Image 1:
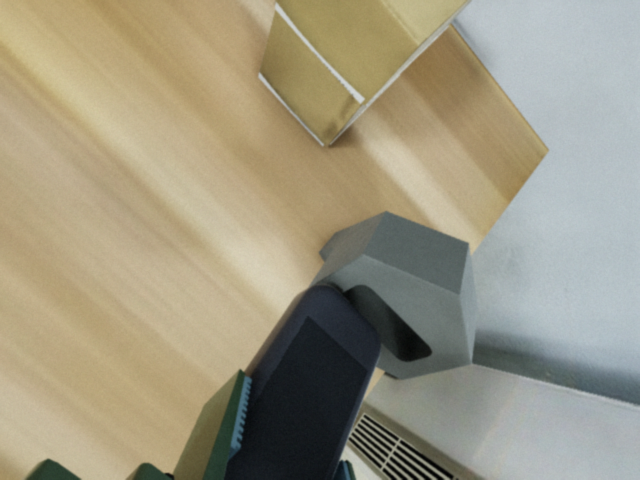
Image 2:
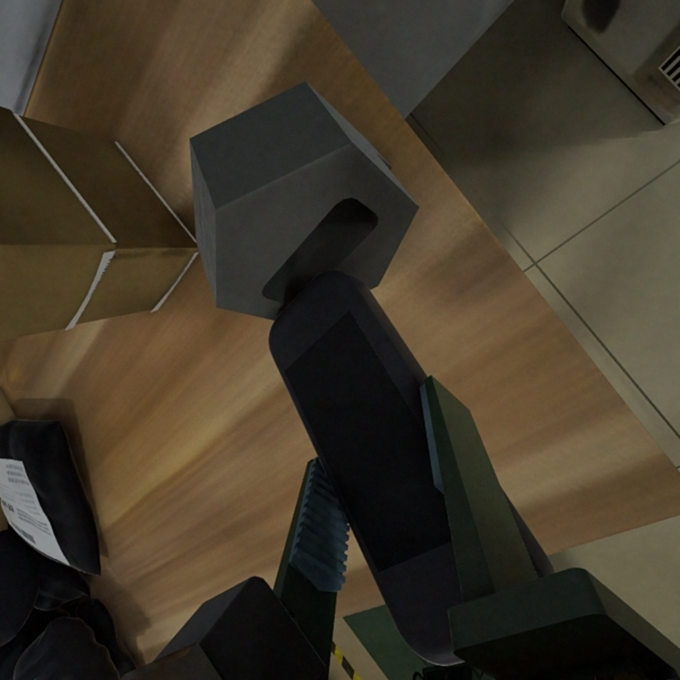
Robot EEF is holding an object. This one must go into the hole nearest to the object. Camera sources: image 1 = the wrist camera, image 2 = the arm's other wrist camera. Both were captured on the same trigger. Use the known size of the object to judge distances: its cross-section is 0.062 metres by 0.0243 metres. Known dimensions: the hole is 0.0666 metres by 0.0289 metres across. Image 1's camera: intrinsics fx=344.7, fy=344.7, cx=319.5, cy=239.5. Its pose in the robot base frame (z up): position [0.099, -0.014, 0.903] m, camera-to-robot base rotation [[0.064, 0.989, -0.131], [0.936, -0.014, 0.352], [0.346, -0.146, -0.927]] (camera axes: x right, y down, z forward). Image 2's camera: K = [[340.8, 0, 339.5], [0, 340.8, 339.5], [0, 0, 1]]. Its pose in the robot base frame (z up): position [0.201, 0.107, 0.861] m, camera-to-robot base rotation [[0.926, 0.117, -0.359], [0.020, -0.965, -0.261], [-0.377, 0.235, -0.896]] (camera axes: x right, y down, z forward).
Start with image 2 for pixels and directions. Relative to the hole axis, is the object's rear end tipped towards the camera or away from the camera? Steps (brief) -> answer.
Leading end at (305, 299)
50 mm back along its center line: (348, 377)
If it were straight, that would be at (342, 378)
The difference has a component of 1.9 px away from the camera
At about 0.75 px/mm, that's 1.9 / 0.75 = 2.5 mm
Its rear end leans asin(2.5 / 50) = 3° that way, so its leading end points towards the camera
Answer: Away
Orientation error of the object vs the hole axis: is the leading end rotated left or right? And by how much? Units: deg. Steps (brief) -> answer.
Leading end at (305, 299)
50 mm back along its center line: (348, 377)
If it were straight, that would be at (342, 378)
The difference has a component of 5.9 px right
At about 2.09 px/mm, that's 5.9 / 2.09 = 2.8 mm
Its rear end leans asin(2.8 / 50) = 3° that way, so its leading end points left
Answer: Left, 3°
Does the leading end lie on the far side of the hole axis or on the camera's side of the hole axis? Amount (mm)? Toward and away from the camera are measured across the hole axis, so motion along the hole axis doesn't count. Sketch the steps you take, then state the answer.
Image 2: leading end at (305, 299), hole at (318, 258)
Image 1: leading end at (345, 309), hole at (384, 325)
Let g be the gap along the axis, d the offset away from image 2's camera, and s the offset to the right in image 2
s ≈ -15.2 mm
In image 2 it looks 16.0 mm out along the axis: 0.76 g + 0.65 d + 0.04 s = 16.0
In image 1 it looks -25.9 mm across the axis (right is positive): -0.89 d + 0.45 s = -25.9
Solving: g = 3.5 mm, d = 21.4 mm
Answer: Far side, 21.4 mm
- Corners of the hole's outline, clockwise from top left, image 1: (334, 297), (364, 281), (437, 354), (402, 363)
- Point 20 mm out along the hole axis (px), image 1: (375, 349)
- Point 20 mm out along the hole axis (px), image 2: (334, 288)
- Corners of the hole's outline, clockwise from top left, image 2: (347, 191), (383, 219), (297, 307), (255, 295)
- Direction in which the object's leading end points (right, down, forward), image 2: [-0.45, -0.79, 0.40]
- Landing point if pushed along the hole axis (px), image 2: (303, 295)
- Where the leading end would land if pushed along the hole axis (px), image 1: (347, 305)
